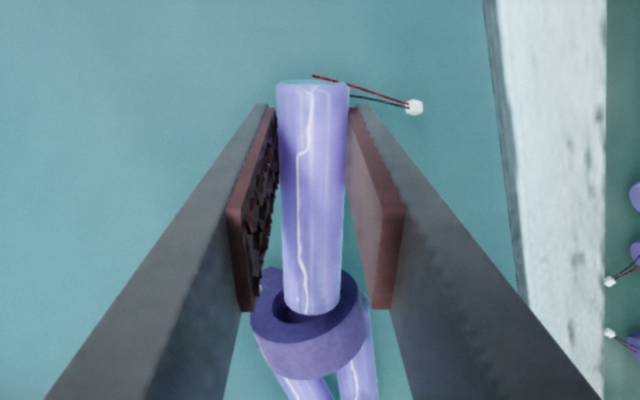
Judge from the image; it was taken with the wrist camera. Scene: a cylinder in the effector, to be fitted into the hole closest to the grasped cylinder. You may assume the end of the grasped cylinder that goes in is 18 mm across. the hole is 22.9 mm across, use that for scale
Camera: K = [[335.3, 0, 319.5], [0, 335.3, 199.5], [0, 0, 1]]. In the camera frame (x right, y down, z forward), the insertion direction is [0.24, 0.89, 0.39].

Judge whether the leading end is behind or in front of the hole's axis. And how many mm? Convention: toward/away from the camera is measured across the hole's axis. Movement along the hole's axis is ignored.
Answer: 7.5 mm in front
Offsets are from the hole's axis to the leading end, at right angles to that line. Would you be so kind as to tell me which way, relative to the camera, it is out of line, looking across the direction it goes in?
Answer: Toward the camera
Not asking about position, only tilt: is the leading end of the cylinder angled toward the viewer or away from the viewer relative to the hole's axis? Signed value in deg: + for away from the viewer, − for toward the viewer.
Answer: 3.8
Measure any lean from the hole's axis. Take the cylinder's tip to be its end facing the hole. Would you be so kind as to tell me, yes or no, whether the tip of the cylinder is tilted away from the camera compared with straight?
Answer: Yes
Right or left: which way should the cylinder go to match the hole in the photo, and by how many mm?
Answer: Left, 2.9 mm
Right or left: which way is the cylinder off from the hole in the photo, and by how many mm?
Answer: Right, 2.9 mm
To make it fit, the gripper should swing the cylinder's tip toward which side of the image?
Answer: Right
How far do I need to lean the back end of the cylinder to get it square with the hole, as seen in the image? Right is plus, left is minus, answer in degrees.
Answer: -14.5°
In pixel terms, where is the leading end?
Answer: (311, 298)
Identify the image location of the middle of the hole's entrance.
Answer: (303, 298)
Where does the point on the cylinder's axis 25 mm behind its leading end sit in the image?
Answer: (312, 231)
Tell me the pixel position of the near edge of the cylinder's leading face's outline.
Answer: (318, 317)
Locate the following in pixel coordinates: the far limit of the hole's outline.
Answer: (297, 280)
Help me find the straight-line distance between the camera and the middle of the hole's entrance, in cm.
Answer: 12.3 cm
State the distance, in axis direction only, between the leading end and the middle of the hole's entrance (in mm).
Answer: 4.9
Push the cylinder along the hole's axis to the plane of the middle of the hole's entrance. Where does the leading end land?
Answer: (315, 309)
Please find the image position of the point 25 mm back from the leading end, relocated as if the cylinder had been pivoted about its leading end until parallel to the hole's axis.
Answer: (290, 233)
